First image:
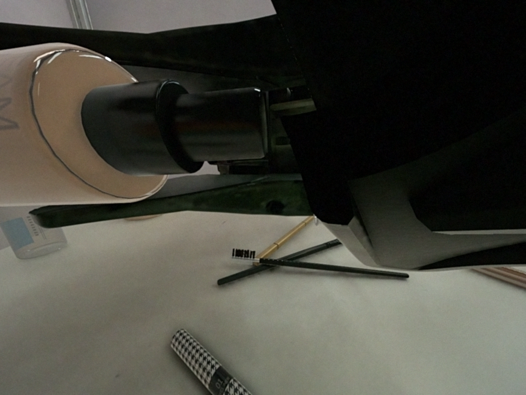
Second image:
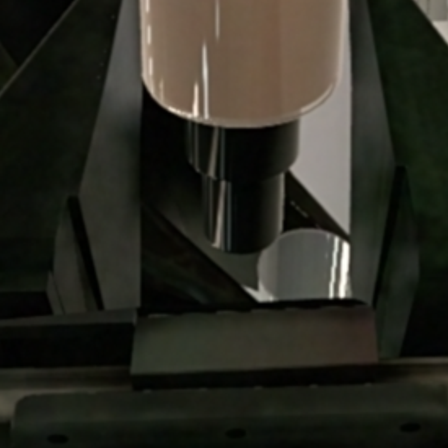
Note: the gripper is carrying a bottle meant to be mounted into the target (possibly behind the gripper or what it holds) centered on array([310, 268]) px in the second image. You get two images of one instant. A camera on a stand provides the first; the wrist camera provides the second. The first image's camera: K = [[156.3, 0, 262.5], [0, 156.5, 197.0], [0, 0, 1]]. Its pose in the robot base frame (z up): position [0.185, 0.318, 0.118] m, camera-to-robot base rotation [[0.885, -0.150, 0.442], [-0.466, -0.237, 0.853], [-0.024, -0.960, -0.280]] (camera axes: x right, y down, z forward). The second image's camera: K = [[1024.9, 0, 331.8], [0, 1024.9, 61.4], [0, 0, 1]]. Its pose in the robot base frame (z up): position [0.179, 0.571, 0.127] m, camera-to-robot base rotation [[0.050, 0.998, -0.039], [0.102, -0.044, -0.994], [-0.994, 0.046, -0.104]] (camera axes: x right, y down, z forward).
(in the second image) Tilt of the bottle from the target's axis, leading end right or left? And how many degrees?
right, 2°
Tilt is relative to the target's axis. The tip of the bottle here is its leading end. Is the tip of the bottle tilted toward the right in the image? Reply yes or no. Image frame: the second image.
yes
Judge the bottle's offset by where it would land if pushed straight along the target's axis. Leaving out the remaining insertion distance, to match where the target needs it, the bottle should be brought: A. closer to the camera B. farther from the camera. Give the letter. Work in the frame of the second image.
B
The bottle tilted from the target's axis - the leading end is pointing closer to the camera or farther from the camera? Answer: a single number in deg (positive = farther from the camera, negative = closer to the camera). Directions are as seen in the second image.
-9
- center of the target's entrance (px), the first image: (315, 181)
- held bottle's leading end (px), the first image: (264, 125)
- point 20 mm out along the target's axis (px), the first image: (243, 183)
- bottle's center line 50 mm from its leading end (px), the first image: (91, 138)
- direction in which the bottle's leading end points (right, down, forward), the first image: [0.99, -0.03, -0.10]
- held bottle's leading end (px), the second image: (242, 232)
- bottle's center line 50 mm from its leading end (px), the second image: (243, 18)
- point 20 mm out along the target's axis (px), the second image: (316, 205)
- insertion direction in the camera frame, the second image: [-0.08, 0.77, 0.63]
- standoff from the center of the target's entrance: 12.5 mm
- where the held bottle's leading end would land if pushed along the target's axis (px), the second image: (241, 270)
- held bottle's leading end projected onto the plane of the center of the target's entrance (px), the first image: (316, 118)
